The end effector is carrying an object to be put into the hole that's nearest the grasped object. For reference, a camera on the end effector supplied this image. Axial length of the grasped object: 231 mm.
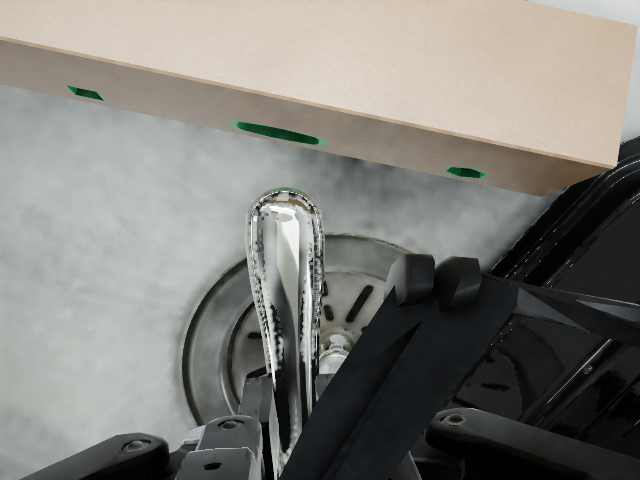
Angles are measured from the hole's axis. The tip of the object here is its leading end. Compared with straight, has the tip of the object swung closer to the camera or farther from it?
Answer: closer
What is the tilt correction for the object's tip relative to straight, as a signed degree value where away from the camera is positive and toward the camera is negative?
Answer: +9°
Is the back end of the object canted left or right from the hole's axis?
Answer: right
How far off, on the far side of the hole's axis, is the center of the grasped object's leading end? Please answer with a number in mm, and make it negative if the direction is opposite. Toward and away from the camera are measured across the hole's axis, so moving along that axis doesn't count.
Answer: +2.4
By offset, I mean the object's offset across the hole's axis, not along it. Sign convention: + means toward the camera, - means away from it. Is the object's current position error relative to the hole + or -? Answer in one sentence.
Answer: The error is -.
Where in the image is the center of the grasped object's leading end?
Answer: [282, 186]
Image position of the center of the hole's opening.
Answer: [278, 133]
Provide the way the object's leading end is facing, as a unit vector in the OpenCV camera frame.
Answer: [-0.05, -1.00, -0.08]
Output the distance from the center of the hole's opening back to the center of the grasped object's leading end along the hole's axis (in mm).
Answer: 13.0
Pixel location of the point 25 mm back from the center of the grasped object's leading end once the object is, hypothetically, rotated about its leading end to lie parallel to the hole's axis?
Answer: [262, 280]
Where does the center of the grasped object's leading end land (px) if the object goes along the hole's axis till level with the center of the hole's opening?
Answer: [292, 138]
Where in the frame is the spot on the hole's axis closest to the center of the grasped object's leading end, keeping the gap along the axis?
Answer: [267, 182]
